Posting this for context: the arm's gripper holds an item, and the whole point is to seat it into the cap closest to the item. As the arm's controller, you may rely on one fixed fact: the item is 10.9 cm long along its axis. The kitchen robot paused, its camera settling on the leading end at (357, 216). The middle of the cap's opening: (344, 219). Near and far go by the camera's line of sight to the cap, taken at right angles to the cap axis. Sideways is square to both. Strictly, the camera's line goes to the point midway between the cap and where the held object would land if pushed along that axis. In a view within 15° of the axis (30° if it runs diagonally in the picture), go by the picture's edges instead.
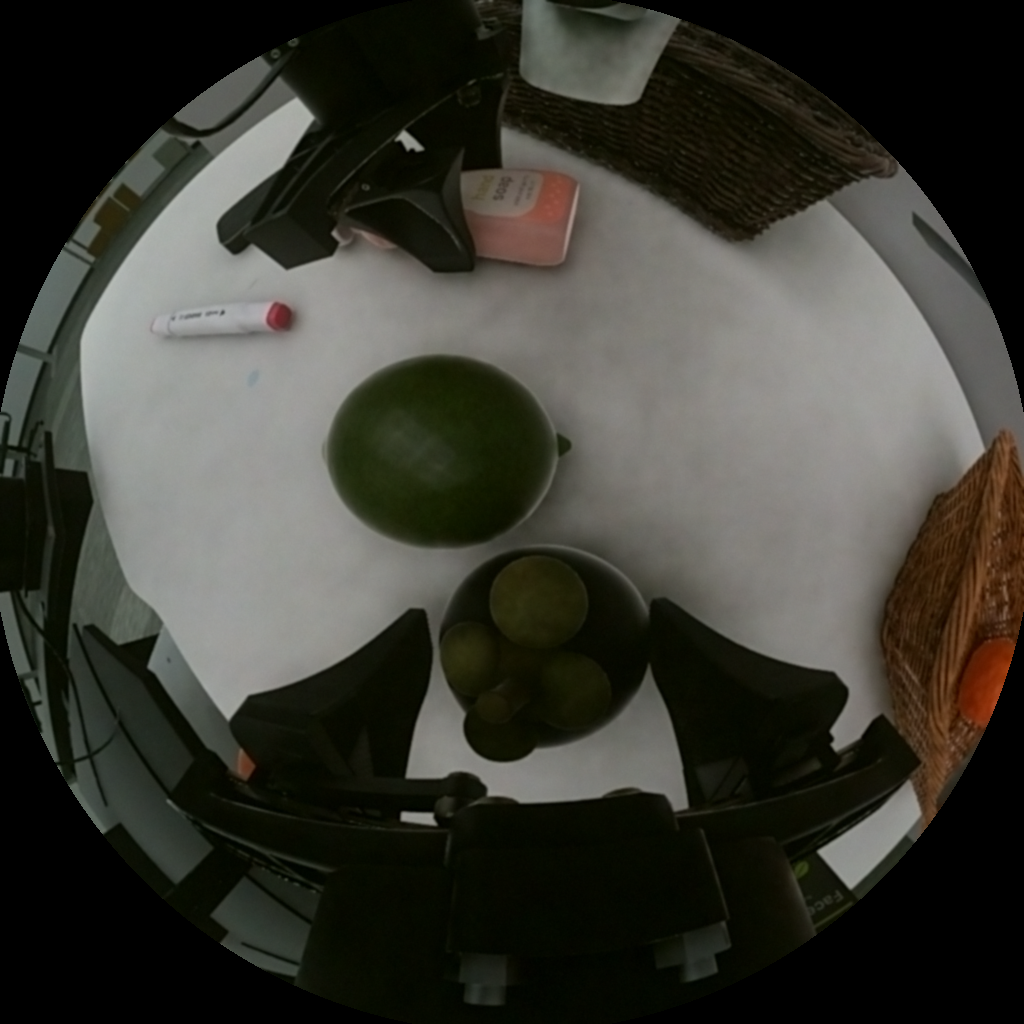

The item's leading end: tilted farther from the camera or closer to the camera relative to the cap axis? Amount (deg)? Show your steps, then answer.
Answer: If it were straight, the item would be seen about 68° from end-on
It's seen about 57° from end-on
Its rear end leans 68 - 57 = 11° closer to the camera, so its leading end points farther from the camera
Answer: 11° farther
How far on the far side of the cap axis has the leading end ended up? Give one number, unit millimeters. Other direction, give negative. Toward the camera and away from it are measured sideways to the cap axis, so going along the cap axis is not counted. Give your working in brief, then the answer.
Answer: Leading end at (357, 216), cap at (344, 219)
Gap along the axis ≈ 7.2 mm
Pushed straight in, it lands at (345, 219)
Its miss has a component of 1.7 px farther from the camera
Scale that way ≈ 0.76 px/mm
Offset = 1.7 / 0.76 = 2.2 mm
Answer: 2.2
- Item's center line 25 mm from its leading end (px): (399, 213)
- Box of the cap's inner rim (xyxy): [333, 200, 353, 240]
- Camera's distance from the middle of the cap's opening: 21.7 cm
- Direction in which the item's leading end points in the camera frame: [-0.97, -0.22, 0.05]
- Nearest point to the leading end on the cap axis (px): (356, 216)
